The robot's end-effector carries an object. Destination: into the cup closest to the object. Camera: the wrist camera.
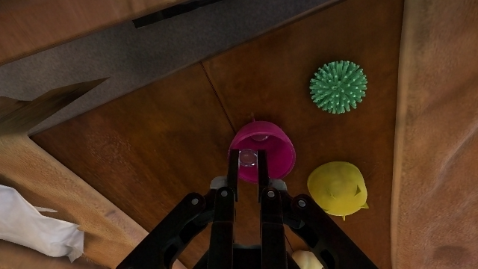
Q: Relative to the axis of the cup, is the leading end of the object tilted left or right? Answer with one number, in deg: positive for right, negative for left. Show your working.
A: Leading end at (247, 155)
10 mm back along its center line: (247, 164)
If it were straight, that would be at (247, 163)
The difference has a component of 0.1 px right
At about 1.24 px/mm, that's 0.1 / 1.24 = 0.1 mm
Its rear end leans asin(0.1 / 10) = 1° that way, so its leading end points left
=> -1

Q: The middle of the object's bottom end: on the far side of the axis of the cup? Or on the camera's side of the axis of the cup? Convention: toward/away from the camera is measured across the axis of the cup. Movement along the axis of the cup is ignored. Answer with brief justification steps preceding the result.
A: Leading end at (247, 155), cup at (261, 160)
Gap along the axis ≈ 2.1 mm
Pushed straight in, it lands at (247, 153)
Its miss has a component of 6.9 px towards the camera
Scale that way ≈ 0.9 px/mm
Offset = 6.9 / 0.9 = 7.7 mm
=> Camera's side

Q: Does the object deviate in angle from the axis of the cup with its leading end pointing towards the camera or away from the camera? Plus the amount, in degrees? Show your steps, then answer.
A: Leading end at (247, 155)
10 mm back along its center line: (247, 164)
If it were straight, that would be at (247, 163)
The difference has a component of 0.9 px away from the camera
At about 0.95 px/mm, that's 0.9 / 0.95 = 0.9 mm
Its rear end leans asin(0.9 / 10) = 5° that way, so its leading end points towards the camera
=> Towards, 5°

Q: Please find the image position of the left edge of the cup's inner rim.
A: (230, 161)

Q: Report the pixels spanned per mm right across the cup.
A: 1.2
